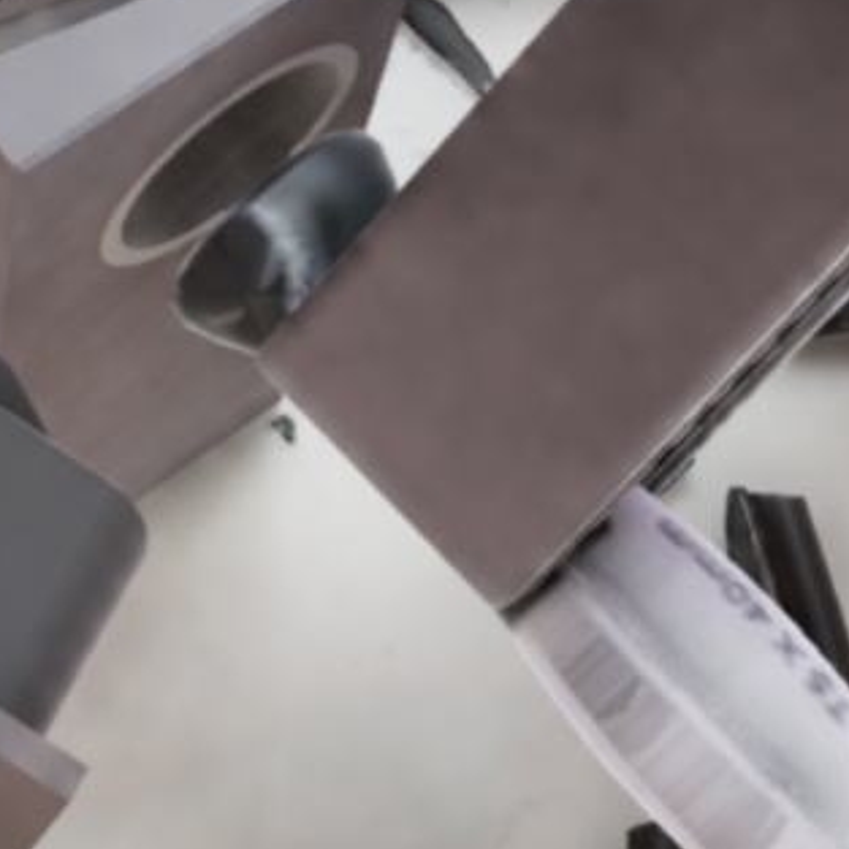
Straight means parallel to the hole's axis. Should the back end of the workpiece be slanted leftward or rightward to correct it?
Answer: It should be slanted leftward.

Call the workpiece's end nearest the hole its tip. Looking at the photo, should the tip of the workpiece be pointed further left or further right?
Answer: It should be pointed further right.

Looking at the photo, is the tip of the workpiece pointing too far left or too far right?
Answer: It's pointing too far left.

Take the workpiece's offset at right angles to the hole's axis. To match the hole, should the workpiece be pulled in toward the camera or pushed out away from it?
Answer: Pushed out

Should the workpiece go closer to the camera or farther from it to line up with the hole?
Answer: Farther

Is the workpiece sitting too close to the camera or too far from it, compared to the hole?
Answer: Too close

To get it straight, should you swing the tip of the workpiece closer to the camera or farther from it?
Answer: farther

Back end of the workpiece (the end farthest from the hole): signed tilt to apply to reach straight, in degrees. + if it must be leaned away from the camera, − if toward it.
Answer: -6°

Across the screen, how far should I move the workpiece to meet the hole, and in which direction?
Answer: 1 mm to the right

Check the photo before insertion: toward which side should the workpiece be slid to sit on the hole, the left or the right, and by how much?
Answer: The right, 1 mm
